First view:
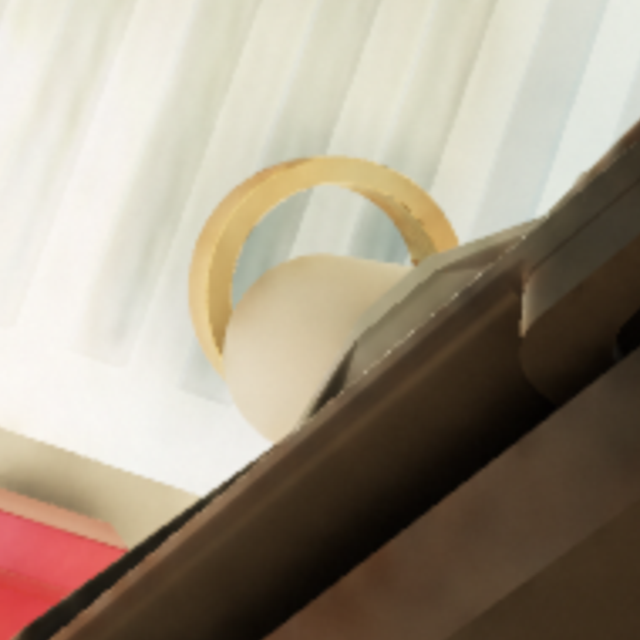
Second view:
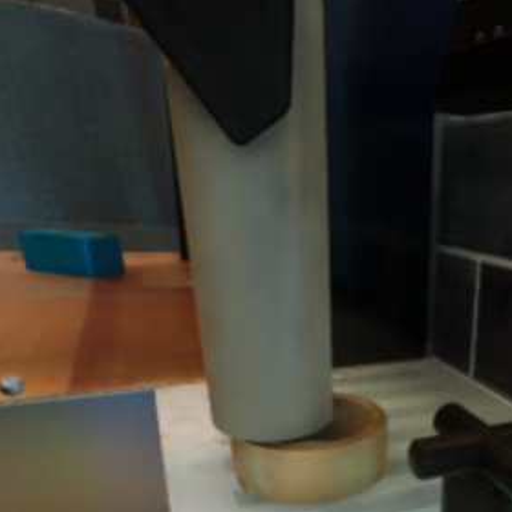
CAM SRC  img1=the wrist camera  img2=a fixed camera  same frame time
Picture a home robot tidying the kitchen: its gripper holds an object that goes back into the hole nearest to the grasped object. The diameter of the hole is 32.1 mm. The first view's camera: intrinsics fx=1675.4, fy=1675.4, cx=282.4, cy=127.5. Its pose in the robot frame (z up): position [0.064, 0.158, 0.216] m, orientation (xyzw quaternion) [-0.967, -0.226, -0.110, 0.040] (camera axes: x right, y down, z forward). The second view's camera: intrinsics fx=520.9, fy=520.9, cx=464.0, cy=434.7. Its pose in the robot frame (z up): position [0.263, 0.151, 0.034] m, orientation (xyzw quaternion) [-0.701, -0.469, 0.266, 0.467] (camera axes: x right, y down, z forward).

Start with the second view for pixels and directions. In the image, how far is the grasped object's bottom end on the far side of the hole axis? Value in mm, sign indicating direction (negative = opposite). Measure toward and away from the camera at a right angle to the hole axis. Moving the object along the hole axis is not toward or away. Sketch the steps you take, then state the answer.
The second view: leading end at (274, 417), hole at (311, 417)
The first view: leading end at (319, 353), hole at (339, 293)
Let g be the gap along the axis, d the offset away from the second view's camera, and s the offset to the right in the second view
s ≈ -9.1 mm
In the second view it looks 0.5 mm out along the axis: 0.92 g + 0.39 d + 0.01 s = 0.5
In the first view it looks -0.7 mm out along the axis: 0.27 g - 0.92 d + 0.3 s = -0.7
Solving: g = 1.4 mm, d = -1.8 mm
Answer: -1.8
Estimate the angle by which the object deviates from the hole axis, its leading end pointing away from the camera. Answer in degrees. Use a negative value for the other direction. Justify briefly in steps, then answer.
If it were straight, the object would be seen about 67° from end-on
It's seen about 66° from end-on
Its back end leans 67 - 66 = 1° towards the camera, so its leading end points away from the camera
Answer: 1
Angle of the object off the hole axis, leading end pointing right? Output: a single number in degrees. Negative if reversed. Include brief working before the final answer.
Leading end at (274, 417)
50 mm back along its center line: (258, 207)
If it were straight, that would be at (254, 207)
The difference has a component of 3.8 px right
At about 4.93 px/mm, that's 3.8 / 4.93 = 0.8 mm
Its back end leans asin(0.8 / 50) = 1° that way, so its leading end points left
Answer: -1
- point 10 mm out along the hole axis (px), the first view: (358, 298)
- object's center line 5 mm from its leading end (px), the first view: (329, 357)
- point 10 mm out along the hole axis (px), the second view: (308, 381)
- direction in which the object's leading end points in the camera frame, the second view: [-0.09, 0.89, 0.44]
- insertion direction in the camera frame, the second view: [-0.07, 0.90, 0.42]
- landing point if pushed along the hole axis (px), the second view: (275, 422)
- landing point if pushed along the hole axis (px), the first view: (317, 352)
